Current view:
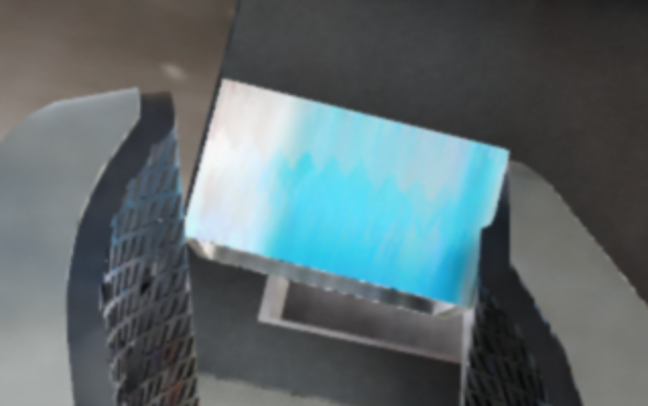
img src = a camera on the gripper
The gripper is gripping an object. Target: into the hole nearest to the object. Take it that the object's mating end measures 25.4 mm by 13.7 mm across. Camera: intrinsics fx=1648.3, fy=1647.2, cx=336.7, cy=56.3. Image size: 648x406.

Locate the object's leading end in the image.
(338, 221)

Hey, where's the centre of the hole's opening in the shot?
(402, 277)

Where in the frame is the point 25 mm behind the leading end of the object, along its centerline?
(342, 193)

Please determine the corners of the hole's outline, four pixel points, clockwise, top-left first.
(298, 189), (534, 237), (511, 368), (268, 317)

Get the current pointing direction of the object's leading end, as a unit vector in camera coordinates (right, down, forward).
[-0.01, 0.19, 0.98]

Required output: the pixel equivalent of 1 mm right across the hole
9.2

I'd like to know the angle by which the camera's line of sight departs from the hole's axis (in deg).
16 deg

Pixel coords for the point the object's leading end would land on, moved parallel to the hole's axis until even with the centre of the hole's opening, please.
(337, 269)

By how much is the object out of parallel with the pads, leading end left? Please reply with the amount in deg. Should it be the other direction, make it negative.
-1

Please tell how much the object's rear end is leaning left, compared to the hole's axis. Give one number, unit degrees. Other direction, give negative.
-2

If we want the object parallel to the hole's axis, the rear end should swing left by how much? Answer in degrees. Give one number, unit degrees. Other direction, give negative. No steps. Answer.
+2

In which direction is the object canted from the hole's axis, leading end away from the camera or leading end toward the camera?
away

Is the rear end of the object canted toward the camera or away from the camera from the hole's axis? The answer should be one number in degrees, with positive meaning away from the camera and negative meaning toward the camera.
-12

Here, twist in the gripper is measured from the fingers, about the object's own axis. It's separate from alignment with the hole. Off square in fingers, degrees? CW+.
+16°

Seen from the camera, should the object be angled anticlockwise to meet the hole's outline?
Yes

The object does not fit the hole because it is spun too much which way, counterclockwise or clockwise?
clockwise
